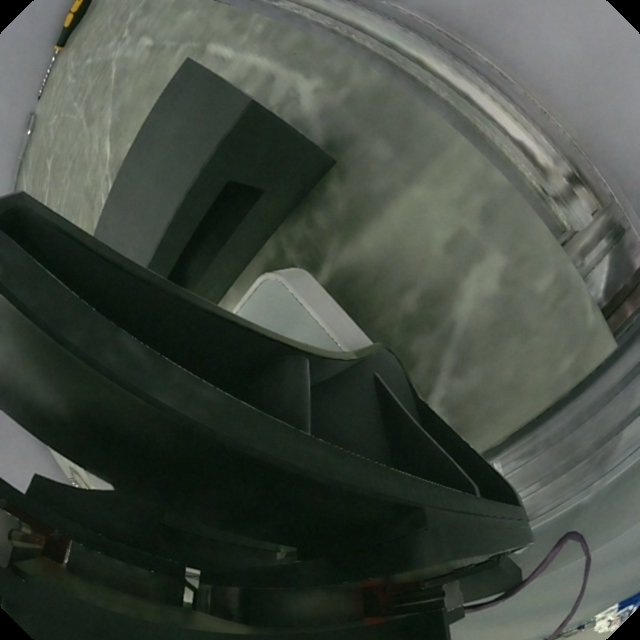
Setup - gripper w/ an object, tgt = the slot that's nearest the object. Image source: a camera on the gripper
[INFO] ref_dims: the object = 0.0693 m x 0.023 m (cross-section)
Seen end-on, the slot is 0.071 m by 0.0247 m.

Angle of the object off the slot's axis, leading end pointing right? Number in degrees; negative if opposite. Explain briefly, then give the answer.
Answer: Leading end at (238, 314)
10 mm back along its center line: (253, 331)
If it were straight, that would be at (253, 331)
The difference has a component of 0.1 px left
At about 2.25 px/mm, that's 0.1 / 2.25 = 0.0 mm
Its back end leans asin(0.0 / 10) = 0° that way
Answer: 0
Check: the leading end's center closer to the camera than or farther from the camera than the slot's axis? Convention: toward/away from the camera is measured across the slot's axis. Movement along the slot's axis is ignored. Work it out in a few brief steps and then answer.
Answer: Leading end at (238, 314), slot at (199, 255)
Gap along the axis ≈ 25.1 mm
Pushed straight in, it lands at (206, 275)
Its miss has a component of 19.2 px farther from the camera
Scale that way ≈ 0.96 px/mm
Offset = 19.2 / 0.96 = 20.0 mm
Answer: Farther
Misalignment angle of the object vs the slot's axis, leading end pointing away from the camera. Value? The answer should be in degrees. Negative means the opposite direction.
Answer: 1
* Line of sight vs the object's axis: 76°
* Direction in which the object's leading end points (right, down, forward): [-0.67, -0.74, 0.06]
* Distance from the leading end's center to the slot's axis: 20.3 mm
